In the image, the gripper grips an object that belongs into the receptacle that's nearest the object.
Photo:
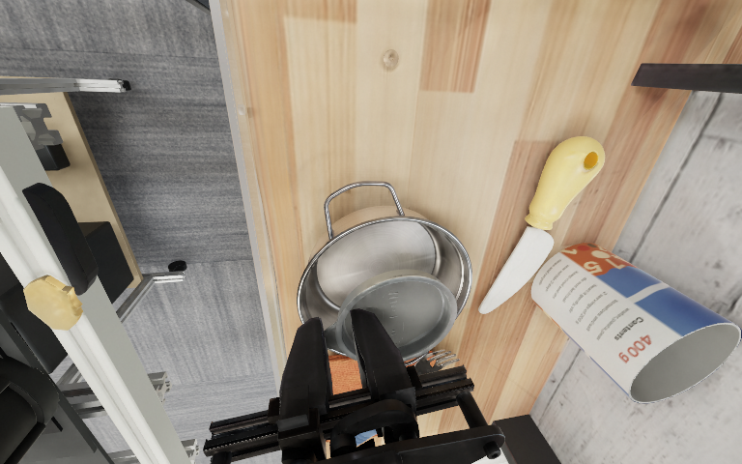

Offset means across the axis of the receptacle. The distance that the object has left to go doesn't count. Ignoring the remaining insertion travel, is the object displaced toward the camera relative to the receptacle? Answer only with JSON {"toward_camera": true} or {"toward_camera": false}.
{"toward_camera": false}

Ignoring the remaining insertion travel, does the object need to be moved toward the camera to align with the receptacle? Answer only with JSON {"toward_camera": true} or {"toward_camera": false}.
{"toward_camera": true}

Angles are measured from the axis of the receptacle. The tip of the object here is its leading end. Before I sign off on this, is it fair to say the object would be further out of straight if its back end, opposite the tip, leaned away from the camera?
Yes

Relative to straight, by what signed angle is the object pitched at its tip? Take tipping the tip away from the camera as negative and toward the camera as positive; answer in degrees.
+4°
